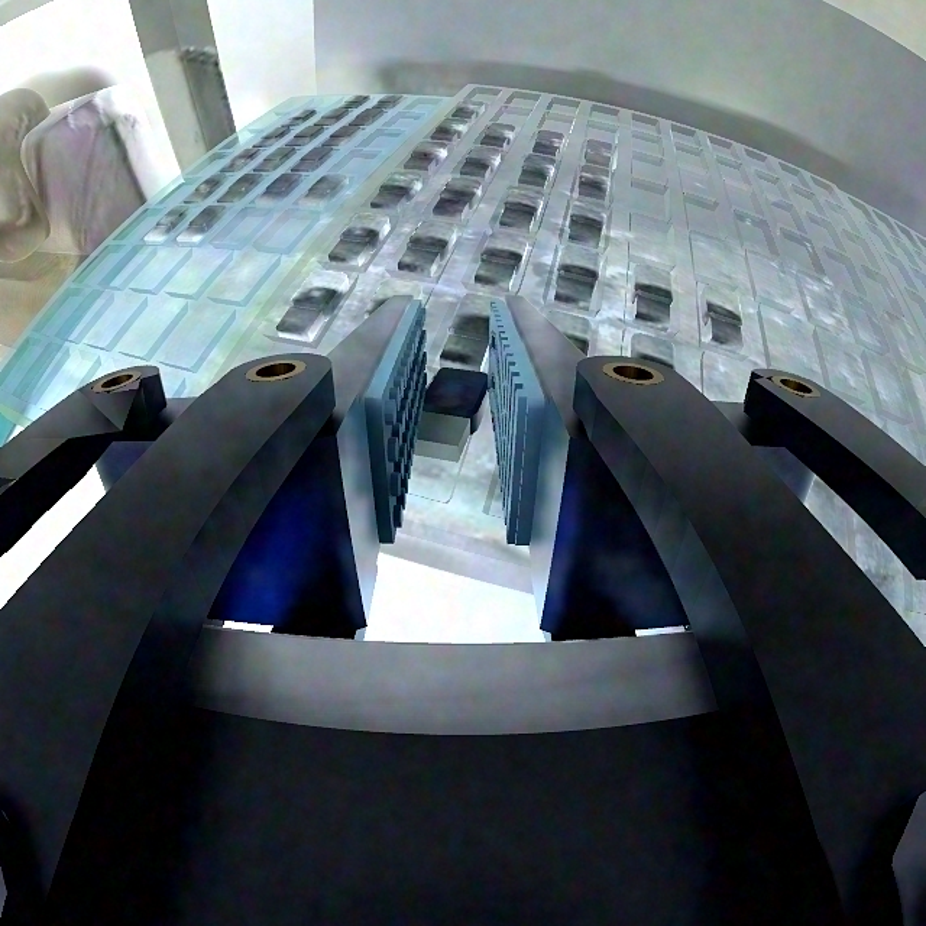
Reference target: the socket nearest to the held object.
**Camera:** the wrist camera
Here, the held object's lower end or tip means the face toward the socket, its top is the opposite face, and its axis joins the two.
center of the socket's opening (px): (432, 434)
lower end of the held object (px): (450, 423)
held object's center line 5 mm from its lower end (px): (449, 406)
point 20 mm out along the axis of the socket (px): (428, 384)
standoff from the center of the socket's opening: 8 mm
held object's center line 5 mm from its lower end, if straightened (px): (449, 411)
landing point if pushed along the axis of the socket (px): (450, 440)
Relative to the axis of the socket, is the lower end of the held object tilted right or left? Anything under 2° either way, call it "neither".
neither
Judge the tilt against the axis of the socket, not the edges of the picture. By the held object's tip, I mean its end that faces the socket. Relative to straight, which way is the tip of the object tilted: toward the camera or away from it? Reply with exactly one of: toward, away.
toward
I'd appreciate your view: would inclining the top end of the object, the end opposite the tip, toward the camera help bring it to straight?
Yes
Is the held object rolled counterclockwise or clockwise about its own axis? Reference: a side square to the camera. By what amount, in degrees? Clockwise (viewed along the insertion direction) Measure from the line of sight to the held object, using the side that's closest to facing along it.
clockwise, 17°
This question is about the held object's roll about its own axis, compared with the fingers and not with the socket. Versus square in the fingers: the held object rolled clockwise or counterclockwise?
clockwise
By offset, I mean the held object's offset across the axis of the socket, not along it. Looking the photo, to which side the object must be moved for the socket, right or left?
Left
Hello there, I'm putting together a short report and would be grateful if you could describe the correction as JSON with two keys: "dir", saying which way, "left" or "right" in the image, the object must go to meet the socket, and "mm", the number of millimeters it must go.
{"dir": "left", "mm": 4}
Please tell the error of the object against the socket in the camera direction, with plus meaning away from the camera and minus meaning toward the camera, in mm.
-2 mm
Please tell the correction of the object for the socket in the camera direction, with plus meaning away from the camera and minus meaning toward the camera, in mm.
+2 mm
